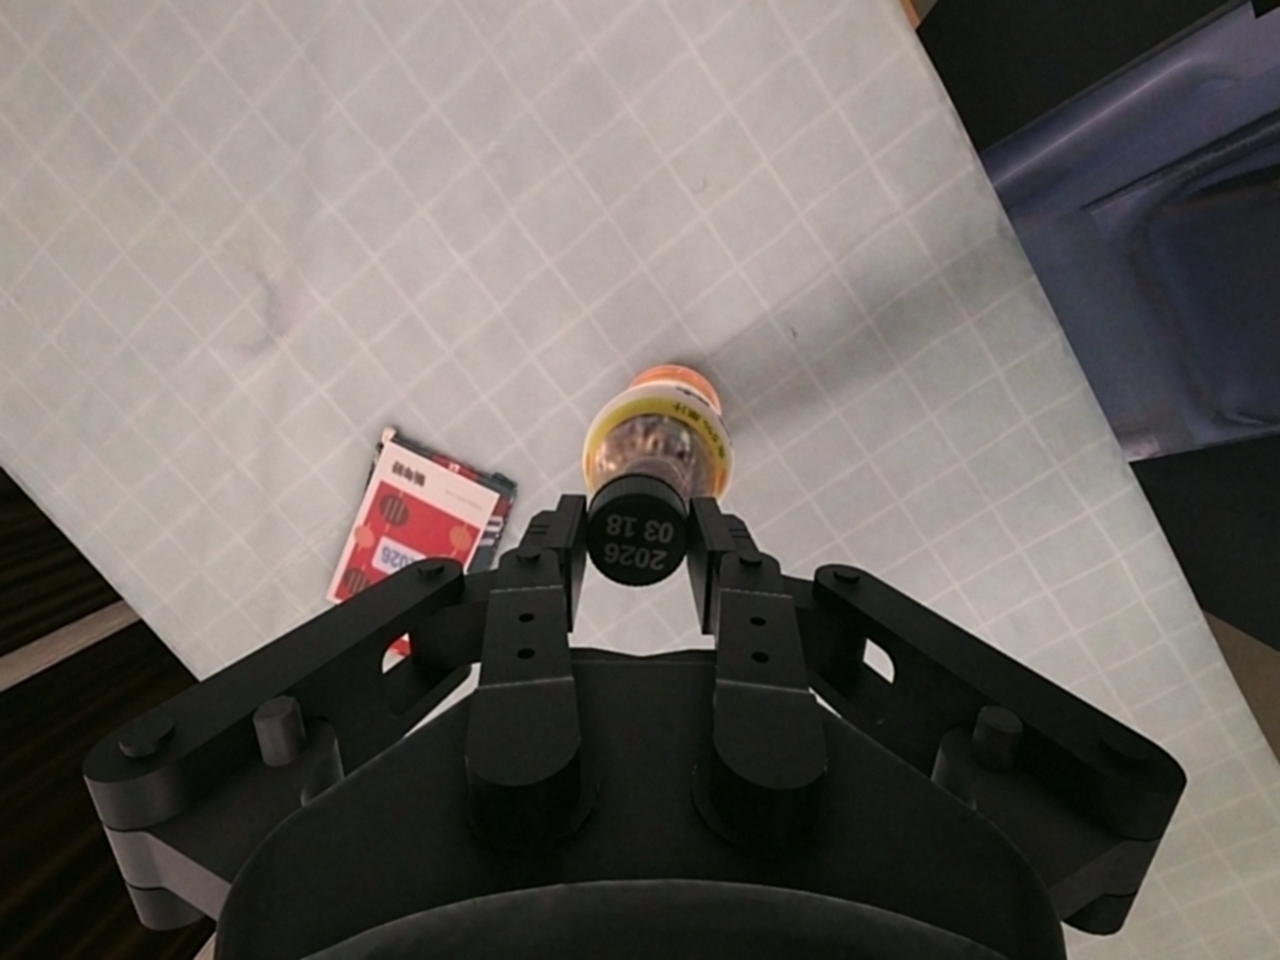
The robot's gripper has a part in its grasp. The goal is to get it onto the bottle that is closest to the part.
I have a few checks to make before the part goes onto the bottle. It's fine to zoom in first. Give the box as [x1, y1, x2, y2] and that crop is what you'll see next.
[530, 410, 720, 600]
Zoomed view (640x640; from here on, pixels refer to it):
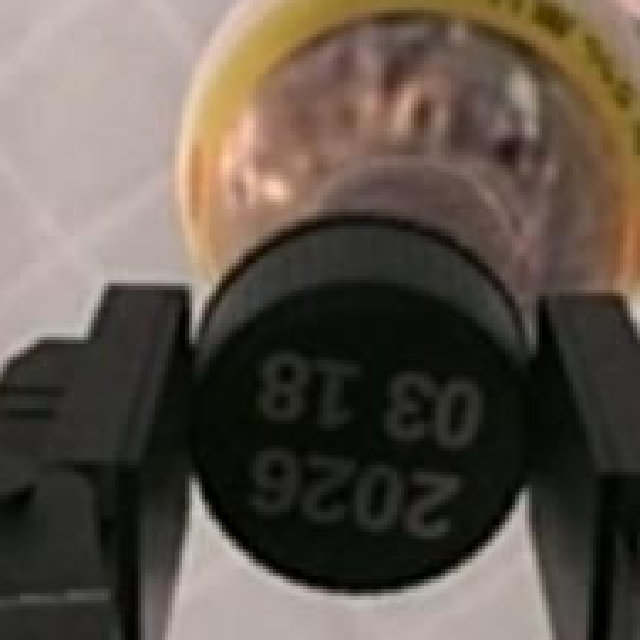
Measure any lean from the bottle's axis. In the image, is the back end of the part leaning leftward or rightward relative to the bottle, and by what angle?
Rightward, 6.4°
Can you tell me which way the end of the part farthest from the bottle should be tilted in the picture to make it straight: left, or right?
Left
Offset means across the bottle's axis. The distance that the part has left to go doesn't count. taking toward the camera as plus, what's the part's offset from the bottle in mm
+1.8 mm
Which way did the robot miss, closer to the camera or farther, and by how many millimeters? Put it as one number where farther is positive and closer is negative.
-1.8 mm
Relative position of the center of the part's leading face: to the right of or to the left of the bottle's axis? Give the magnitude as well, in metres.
0.0014 m left
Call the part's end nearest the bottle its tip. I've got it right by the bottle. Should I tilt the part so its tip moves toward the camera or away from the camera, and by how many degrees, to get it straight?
Tip away from the camera, 2.2°
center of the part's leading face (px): (361, 367)
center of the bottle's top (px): (391, 315)
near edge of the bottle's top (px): (423, 200)
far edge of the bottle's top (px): (360, 427)
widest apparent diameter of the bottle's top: 245 px
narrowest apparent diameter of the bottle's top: 231 px
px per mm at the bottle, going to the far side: 9.3
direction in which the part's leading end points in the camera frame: [-0.01, -0.33, 0.94]
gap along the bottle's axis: 0.0219 m
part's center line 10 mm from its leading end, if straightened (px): (350, 406)
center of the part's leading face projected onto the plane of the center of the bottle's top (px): (382, 295)
